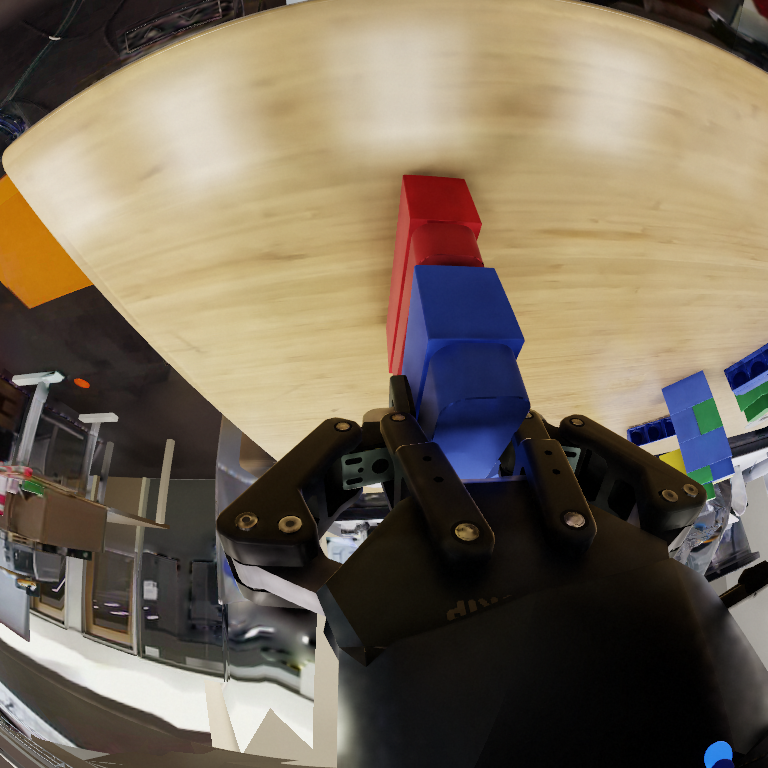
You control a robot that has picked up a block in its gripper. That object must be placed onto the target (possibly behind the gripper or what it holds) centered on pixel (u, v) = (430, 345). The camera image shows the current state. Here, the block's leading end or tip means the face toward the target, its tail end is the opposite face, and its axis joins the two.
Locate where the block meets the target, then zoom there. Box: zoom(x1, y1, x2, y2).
zoom(270, 170, 600, 500)
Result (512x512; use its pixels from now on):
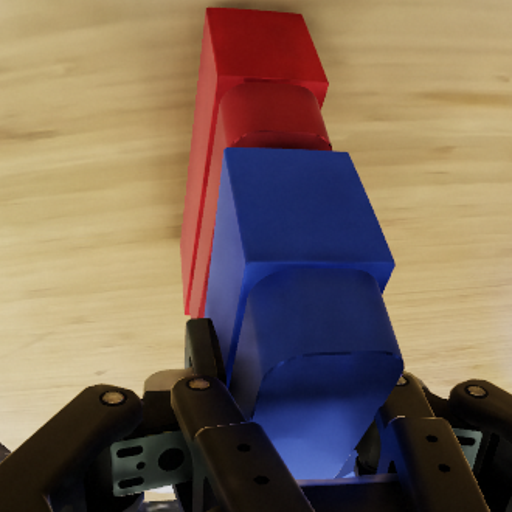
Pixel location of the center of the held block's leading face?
(253, 314)
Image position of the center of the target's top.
(248, 272)
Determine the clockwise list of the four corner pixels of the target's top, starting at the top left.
(229, 129), (342, 135), (257, 355), (189, 356)
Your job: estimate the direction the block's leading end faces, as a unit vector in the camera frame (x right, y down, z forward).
[-0.06, -0.80, 0.60]
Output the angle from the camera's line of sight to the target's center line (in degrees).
56.3
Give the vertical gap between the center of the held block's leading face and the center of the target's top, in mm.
16
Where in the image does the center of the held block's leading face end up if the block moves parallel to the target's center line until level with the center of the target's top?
(247, 272)
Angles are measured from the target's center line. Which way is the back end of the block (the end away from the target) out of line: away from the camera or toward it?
Toward it
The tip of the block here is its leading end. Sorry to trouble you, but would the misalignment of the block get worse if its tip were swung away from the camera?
Yes
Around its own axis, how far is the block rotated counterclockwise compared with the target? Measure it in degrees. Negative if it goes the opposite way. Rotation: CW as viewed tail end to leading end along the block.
+0.8
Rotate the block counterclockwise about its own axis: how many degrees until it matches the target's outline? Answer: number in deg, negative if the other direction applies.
-0.8
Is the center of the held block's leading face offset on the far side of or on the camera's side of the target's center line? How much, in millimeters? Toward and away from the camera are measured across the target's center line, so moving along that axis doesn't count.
0 mm
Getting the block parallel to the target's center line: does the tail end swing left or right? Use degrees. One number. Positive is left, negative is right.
+2.1
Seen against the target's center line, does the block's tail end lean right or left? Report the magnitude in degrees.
2.1 degrees right
